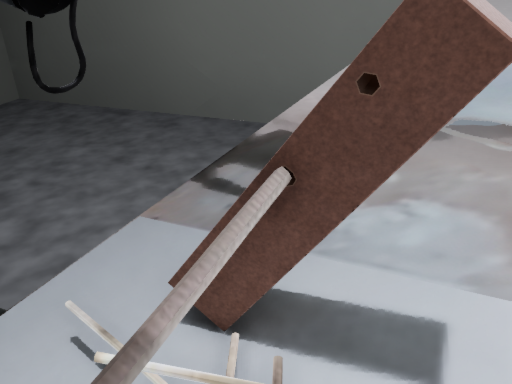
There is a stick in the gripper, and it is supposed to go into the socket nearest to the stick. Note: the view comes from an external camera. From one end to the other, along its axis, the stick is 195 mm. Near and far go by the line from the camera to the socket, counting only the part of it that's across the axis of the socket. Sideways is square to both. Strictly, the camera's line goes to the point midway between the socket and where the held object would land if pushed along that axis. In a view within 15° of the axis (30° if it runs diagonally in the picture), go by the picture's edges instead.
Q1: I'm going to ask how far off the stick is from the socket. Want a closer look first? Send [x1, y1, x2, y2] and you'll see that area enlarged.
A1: [250, 140, 350, 240]
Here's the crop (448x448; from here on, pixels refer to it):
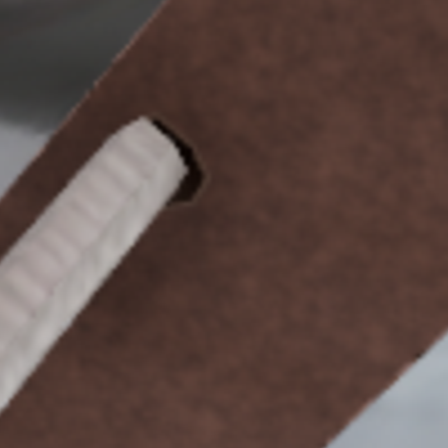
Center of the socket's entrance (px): [156, 170]
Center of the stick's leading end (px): [143, 163]
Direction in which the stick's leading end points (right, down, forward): [0.38, -0.42, 0.82]
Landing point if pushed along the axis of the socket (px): [165, 137]
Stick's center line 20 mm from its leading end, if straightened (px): [48, 276]
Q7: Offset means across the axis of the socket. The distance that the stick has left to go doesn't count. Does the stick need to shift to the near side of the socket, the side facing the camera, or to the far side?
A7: far
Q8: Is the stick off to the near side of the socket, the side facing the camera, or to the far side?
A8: near
